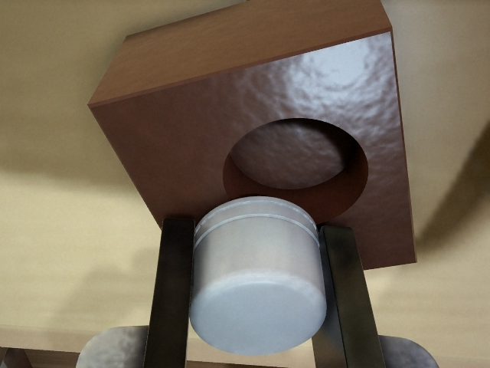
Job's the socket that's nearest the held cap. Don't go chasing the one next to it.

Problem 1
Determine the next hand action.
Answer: Tilt the held cap's rear end 5° left, pivoting on its leading end. Move the held cap 9.2 mm right and 19.6 mm closer to the camera. Then guide it straight in.
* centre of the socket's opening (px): (294, 178)
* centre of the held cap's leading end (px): (255, 242)
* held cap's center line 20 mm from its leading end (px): (259, 308)
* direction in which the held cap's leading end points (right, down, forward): [-0.03, -0.63, 0.78]
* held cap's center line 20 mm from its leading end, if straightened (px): (251, 310)
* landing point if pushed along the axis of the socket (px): (255, 237)
